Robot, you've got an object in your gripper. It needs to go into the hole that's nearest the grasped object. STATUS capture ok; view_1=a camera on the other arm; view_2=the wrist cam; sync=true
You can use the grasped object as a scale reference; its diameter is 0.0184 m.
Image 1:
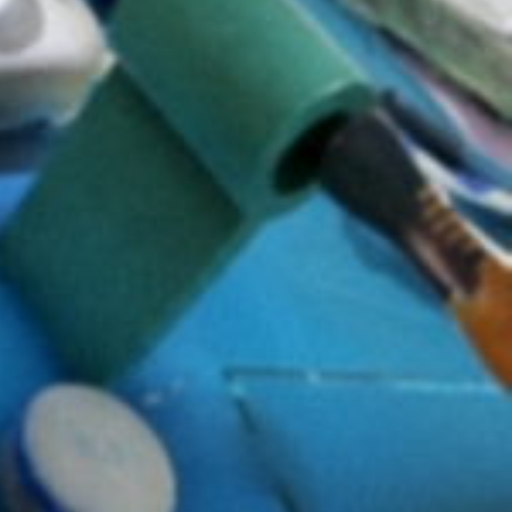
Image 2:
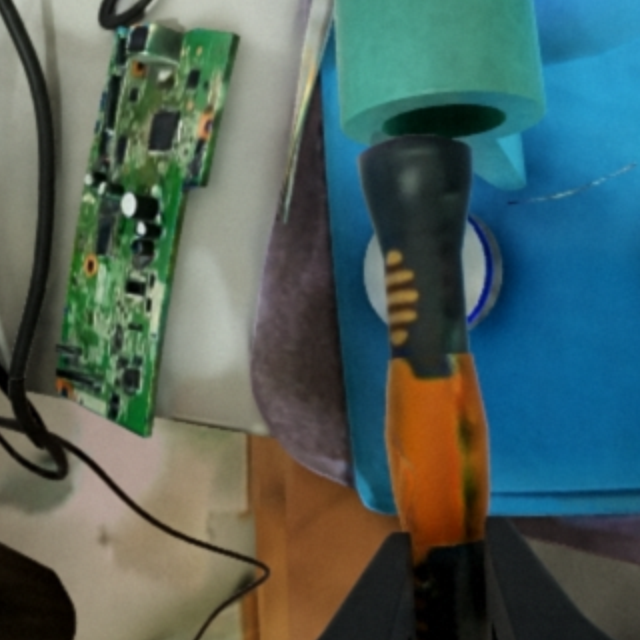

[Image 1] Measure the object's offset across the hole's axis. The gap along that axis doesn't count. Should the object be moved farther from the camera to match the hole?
Yes
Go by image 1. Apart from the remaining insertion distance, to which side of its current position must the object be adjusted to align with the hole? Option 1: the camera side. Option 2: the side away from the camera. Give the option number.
2
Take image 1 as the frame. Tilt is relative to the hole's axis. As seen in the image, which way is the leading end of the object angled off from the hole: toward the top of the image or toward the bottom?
bottom
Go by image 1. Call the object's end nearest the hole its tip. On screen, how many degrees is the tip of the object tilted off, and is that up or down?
4.6°, down
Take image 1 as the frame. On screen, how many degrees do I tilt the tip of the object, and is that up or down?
4.6°, up
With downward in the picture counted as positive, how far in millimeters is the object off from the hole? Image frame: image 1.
-6 mm
